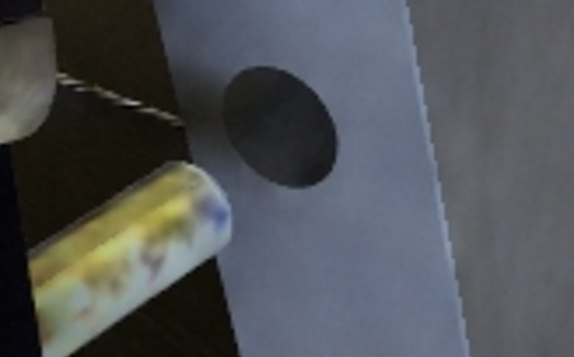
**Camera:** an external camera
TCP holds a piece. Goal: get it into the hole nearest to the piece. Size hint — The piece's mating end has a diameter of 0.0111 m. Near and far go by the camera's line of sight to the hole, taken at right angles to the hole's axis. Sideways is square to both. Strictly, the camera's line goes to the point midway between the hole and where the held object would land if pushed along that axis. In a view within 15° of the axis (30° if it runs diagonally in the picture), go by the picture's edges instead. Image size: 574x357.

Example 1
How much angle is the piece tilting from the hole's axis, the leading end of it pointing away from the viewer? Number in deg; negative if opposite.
-8.0

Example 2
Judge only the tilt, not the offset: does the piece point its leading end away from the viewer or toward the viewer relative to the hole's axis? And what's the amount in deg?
8.0° toward

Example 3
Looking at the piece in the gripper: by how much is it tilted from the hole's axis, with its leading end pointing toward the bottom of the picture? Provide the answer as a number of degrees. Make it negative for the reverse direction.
5.6

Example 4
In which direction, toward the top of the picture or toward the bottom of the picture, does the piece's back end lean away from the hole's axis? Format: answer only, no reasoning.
Up

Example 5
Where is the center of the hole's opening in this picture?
(278, 128)

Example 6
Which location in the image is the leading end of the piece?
(200, 201)

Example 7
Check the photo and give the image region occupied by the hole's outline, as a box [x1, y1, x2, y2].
[222, 66, 338, 188]

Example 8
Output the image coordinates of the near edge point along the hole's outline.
(317, 94)

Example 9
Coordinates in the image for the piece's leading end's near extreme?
(222, 181)

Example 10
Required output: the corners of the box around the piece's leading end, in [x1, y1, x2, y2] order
[164, 156, 238, 246]

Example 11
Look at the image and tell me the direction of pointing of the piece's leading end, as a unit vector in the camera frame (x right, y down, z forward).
[0.69, -0.45, 0.57]

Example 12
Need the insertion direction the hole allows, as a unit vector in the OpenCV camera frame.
[0.56, -0.47, 0.68]

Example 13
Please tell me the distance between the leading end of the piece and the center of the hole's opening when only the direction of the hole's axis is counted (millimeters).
19

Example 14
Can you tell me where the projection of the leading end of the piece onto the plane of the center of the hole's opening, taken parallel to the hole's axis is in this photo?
(289, 125)

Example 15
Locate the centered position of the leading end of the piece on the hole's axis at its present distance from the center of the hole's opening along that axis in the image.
(189, 204)
